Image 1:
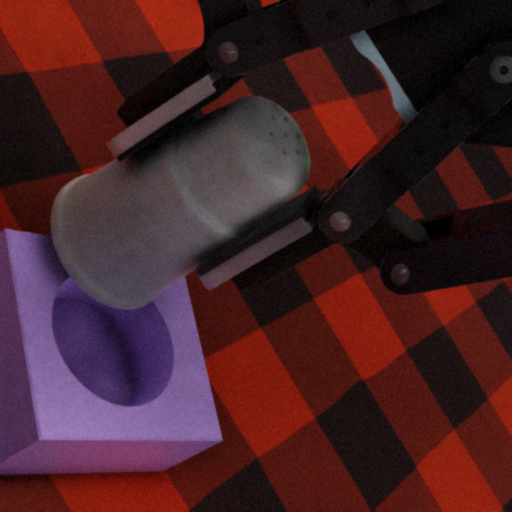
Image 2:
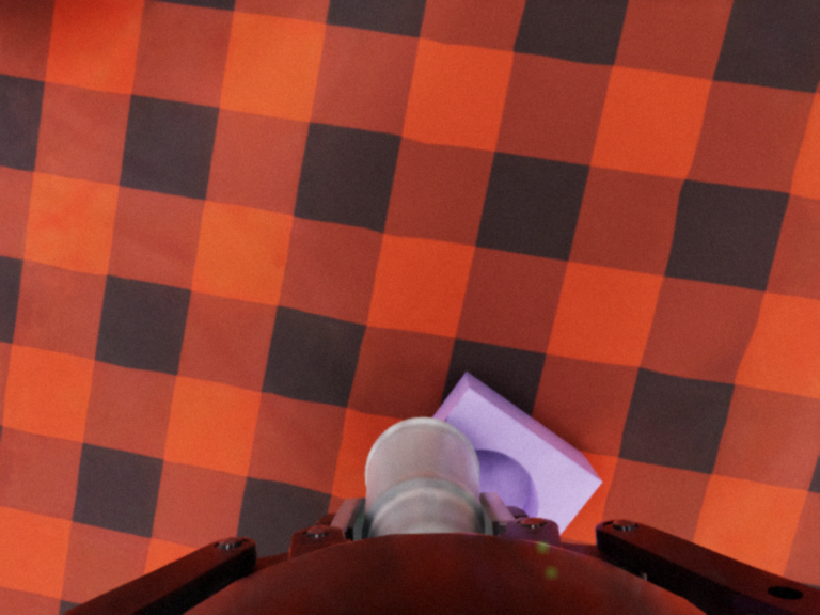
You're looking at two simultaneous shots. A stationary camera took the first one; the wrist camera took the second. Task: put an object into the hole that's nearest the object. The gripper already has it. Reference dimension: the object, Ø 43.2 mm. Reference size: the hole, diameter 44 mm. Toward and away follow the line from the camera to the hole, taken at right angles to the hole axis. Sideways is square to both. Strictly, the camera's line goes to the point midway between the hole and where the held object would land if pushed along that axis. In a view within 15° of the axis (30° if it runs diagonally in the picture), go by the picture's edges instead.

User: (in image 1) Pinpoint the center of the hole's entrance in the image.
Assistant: (115, 336)
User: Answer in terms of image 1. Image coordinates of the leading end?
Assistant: (108, 243)
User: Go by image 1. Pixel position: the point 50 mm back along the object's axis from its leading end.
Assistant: (225, 172)
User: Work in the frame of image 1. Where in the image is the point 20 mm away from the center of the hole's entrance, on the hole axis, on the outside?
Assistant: (157, 308)
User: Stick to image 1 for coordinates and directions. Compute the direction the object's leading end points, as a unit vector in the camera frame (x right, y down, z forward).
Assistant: [-0.72, 0.38, 0.59]
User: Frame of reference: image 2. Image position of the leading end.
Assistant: (422, 471)
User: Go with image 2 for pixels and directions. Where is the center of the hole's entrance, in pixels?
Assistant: (481, 503)
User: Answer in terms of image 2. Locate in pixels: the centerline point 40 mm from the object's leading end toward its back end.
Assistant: (424, 525)
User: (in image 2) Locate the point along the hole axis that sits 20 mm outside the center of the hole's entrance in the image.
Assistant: (485, 530)
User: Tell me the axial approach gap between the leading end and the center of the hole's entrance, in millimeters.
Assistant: 6.2 mm
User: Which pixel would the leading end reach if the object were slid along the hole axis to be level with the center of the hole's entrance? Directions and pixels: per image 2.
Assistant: (423, 465)
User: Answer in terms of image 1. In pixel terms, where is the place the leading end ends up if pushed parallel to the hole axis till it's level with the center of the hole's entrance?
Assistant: (95, 252)
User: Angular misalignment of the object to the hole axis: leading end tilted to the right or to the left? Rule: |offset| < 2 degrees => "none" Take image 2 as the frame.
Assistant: Left
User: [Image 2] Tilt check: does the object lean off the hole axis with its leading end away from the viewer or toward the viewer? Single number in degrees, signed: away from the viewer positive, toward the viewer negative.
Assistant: 0
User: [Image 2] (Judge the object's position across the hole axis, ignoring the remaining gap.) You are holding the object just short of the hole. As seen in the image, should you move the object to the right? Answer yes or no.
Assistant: Yes
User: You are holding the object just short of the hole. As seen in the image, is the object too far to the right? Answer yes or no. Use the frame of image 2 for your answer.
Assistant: No
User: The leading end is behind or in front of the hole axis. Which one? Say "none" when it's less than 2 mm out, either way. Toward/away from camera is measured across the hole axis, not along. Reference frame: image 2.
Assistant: In front
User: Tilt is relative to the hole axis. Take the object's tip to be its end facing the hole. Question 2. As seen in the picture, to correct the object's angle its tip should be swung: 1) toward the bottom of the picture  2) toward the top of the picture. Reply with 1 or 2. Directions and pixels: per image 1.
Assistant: 1
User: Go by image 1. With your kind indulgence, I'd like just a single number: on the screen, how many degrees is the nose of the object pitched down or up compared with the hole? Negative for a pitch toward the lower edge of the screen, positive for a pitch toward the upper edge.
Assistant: +4°
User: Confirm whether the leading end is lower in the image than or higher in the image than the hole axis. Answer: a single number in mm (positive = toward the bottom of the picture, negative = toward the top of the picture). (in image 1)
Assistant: -23.6
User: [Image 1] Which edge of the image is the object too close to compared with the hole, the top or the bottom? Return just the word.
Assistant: top
